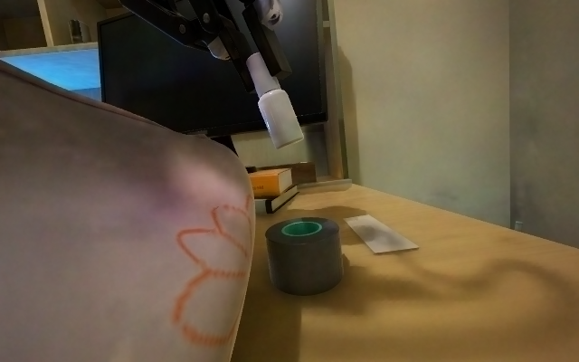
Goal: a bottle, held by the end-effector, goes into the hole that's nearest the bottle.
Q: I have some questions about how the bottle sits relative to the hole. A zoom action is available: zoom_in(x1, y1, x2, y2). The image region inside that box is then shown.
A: zoom_in(190, 0, 460, 270)
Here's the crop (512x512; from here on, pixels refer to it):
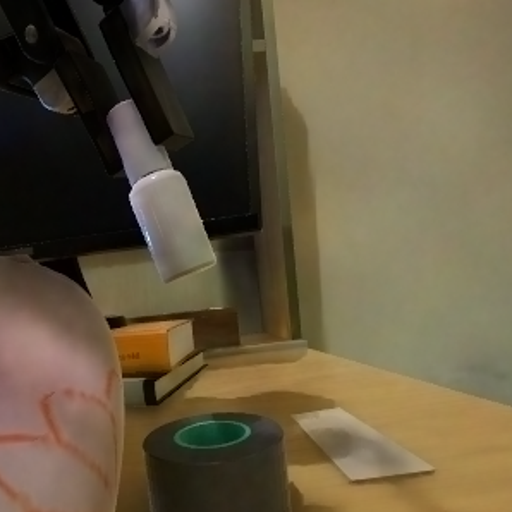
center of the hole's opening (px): (212, 433)
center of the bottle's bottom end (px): (190, 274)
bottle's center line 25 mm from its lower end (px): (163, 205)
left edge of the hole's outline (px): (178, 436)
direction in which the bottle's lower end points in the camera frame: [0.38, 0.92, 0.11]
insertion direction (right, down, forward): [0.11, 0.99, 0.09]
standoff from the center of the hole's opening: 60 mm
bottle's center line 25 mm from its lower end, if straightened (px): (182, 200)
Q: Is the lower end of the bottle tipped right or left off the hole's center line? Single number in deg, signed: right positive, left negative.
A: 15
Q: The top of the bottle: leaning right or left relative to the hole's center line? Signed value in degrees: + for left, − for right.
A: 15
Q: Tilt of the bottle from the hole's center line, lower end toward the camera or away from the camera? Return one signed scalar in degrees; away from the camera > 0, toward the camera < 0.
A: 2
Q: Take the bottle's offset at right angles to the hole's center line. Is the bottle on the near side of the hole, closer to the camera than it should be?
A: Yes
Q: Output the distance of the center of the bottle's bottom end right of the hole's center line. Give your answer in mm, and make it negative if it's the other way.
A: -1
